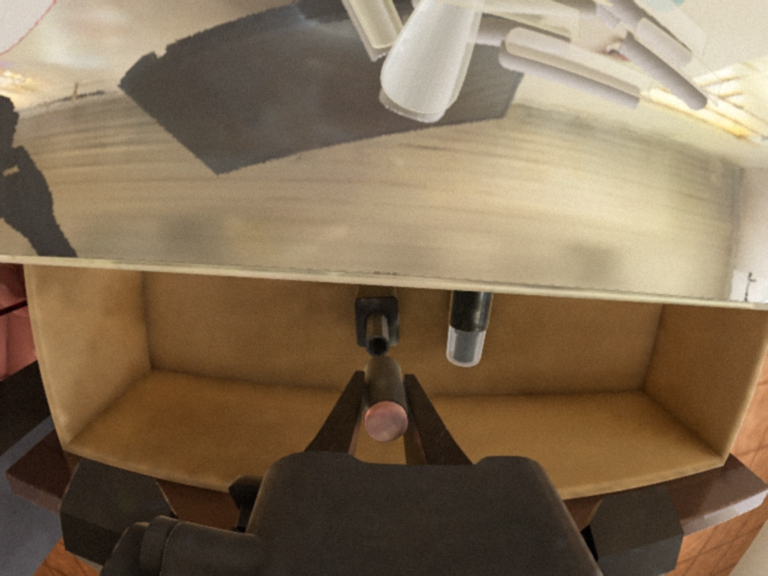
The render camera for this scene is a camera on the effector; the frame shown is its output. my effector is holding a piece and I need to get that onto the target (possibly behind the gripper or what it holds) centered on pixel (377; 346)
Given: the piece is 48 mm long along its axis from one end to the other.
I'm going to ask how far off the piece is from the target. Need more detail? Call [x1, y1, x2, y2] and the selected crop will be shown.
[330, 320, 450, 440]
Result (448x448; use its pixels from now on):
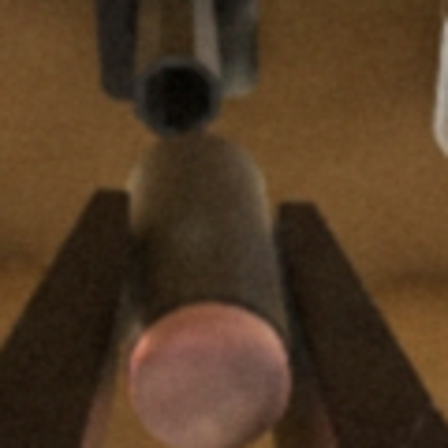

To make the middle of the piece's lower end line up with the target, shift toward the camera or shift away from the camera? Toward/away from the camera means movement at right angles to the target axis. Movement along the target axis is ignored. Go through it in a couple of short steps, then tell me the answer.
Leading end at [195, 195], target at [176, 97]
Gap along the axis ≈ 24.5 mm
Pushed straight on, it lands at [192, 121]
Its miss has a component of 23.5 px away from the camera
Scale that way ≈ 6.66 px/mm
Offset = 23.5 / 6.66 = 3.5 mm
So: Toward

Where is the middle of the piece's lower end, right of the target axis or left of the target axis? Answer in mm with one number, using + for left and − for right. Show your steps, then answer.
Leading end at [195, 195], target at [176, 97]
Gap along the axis ≈ 24.5 mm
Pushed straight on, it lands at [192, 121]
Its miss has a component of 14.7 px right
Scale that way ≈ 7.2 px/mm
Offset = 14.7 / 7.2 = 2.0 mm
So: -2.0

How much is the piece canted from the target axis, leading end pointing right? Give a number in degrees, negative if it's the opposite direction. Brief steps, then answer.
Leading end at [195, 195]
30 mm back along its center line: [204, 309]
If it were straight, that would be at [201, 315]
The difference has a component of 3.4 px right
At about 9.53 px/mm, that's 3.4 / 9.53 = 0.4 mm
Its tail end leans asin(0.4 / 30) = 1° that way, so its leading end points left
So: -1
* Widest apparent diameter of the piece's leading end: 138 px
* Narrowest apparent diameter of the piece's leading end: 125 px
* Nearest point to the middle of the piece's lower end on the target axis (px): [178, 170]
